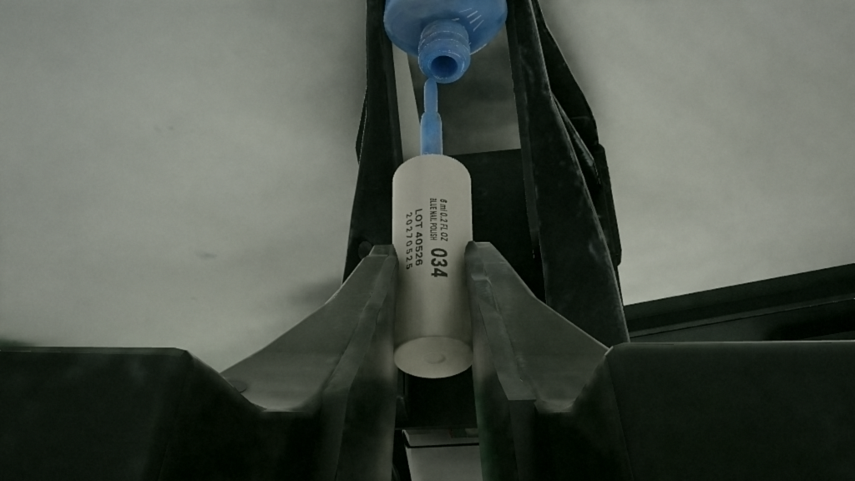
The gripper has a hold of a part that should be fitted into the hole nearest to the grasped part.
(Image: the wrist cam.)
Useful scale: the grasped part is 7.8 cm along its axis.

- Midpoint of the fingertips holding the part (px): (432, 238)
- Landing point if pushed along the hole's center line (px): (430, 77)

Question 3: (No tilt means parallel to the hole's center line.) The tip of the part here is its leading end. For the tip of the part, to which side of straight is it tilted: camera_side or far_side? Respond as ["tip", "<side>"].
["tip", "far_side"]

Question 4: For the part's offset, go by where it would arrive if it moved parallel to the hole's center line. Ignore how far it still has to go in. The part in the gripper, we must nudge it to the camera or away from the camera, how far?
To the camera, 3.4 mm.

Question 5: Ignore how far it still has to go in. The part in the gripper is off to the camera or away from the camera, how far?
Away from the camera, 3.4 mm.
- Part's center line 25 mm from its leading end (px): (431, 151)
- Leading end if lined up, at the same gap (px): (444, 69)
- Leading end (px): (430, 80)
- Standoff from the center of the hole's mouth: 1.1 mm

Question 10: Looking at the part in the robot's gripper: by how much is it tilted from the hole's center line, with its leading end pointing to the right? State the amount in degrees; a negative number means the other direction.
-1

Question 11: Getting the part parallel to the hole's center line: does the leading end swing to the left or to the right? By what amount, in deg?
1° right
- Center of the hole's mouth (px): (444, 66)

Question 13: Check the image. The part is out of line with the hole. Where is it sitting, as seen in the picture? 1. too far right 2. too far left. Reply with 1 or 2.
2
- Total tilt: 2°
